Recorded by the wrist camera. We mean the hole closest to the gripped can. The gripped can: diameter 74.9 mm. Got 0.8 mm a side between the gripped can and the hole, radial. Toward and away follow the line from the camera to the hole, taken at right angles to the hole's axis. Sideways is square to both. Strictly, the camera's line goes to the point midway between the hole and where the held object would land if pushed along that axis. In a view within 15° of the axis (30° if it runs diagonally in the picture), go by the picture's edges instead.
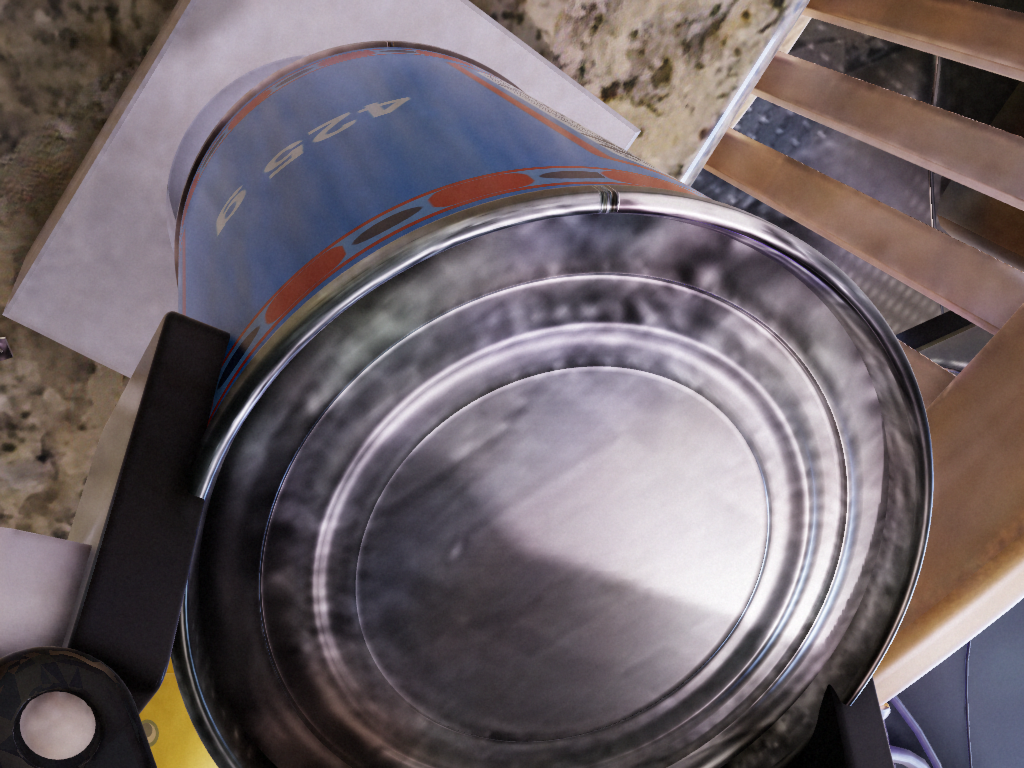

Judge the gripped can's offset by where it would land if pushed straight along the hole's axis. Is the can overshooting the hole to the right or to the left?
right

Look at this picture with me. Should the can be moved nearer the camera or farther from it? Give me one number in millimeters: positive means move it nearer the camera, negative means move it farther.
-11.4 mm

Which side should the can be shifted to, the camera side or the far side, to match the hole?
The far side, 11.4 mm.
